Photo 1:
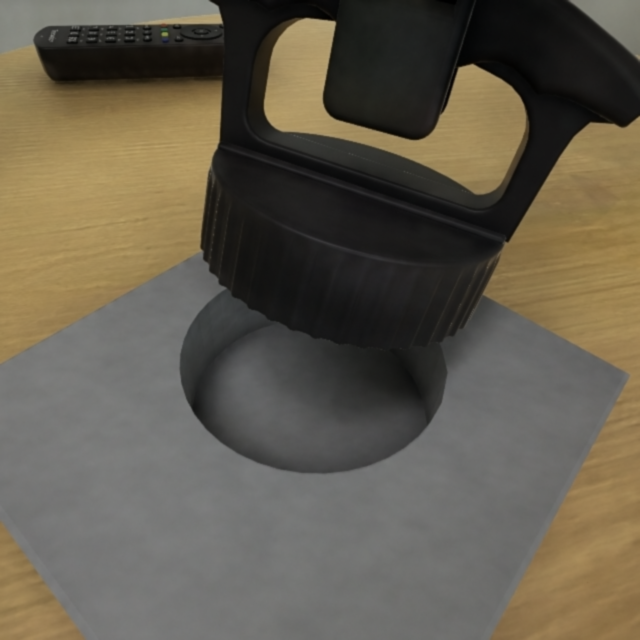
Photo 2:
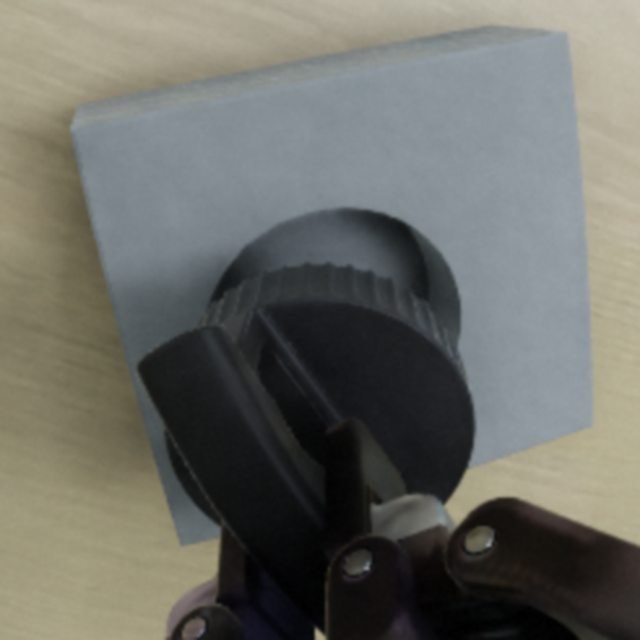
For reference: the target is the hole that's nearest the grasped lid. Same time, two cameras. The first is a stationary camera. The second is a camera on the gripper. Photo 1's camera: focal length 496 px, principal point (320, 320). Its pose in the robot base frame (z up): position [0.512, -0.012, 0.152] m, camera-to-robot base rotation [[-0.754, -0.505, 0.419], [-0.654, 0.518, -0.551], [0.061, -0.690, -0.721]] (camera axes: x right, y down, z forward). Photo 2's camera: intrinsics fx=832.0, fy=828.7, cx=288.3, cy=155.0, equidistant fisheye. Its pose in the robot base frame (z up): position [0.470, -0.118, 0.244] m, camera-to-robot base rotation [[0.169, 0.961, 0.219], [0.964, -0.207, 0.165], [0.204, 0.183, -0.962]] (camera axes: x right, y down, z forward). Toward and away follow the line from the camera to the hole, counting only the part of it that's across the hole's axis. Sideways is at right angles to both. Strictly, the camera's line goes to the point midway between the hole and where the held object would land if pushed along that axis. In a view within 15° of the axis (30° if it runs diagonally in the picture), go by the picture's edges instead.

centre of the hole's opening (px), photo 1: (315, 351)
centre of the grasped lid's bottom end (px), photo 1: (340, 261)
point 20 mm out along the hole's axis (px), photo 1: (319, 298)
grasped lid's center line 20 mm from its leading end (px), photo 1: (362, 186)
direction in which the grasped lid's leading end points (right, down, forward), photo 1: [-0.23, 0.79, 0.57]
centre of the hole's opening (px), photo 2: (336, 337)
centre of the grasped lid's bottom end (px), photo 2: (320, 395)
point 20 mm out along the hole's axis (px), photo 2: (357, 368)
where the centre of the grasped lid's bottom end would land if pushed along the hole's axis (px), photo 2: (298, 355)
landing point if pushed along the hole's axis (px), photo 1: (332, 325)
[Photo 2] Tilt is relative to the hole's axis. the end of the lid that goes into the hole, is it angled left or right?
right
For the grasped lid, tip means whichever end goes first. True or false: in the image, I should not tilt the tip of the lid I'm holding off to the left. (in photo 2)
False
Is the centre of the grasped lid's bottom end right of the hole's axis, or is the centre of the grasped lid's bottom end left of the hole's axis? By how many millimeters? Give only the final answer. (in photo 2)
11 mm left
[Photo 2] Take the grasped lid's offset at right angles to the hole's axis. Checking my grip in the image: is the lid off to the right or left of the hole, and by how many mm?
Left, 11 mm
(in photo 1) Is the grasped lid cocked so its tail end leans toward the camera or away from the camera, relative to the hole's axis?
away
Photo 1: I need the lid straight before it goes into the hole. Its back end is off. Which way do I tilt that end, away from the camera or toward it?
Toward the camera.
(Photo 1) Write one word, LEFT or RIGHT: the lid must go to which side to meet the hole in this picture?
LEFT
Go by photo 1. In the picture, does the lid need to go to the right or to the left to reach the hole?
It needs to go to the left.
